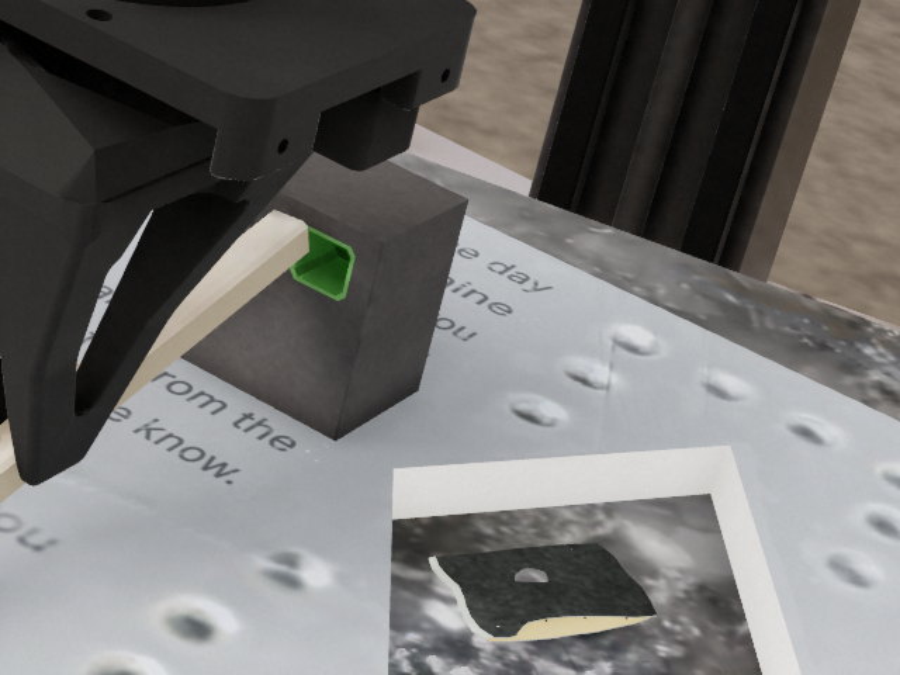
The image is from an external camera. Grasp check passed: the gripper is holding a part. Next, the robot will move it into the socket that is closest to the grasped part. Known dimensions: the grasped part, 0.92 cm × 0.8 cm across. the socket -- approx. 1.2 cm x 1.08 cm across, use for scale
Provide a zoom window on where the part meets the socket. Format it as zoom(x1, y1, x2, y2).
zoom(180, 130, 400, 350)
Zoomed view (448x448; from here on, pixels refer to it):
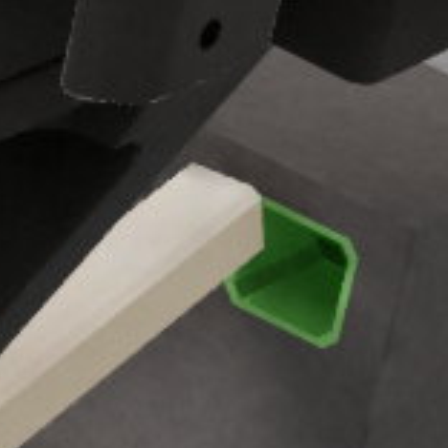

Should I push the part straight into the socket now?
Not yet. Swing the part's rear end 10 degrees toward the top of the picture and 11 degrees to the near side, pivoting on its leading end. Turn it 6 degrees clockwise, as seen from its rear end. Shift the part 8 mm toward the bottom of the picture. Then push it straight in.
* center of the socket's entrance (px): [290, 271]
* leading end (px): [224, 208]
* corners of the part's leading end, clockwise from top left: [185, 159], [261, 190], [263, 256], [188, 225]
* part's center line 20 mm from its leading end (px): [98, 308]
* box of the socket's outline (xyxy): [230, 198, 351, 343]
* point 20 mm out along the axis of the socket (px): [173, 328]
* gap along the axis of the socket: 4 mm
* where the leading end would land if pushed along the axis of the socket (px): [248, 197]
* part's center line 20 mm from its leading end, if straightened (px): [104, 263]
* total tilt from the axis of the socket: 15 degrees
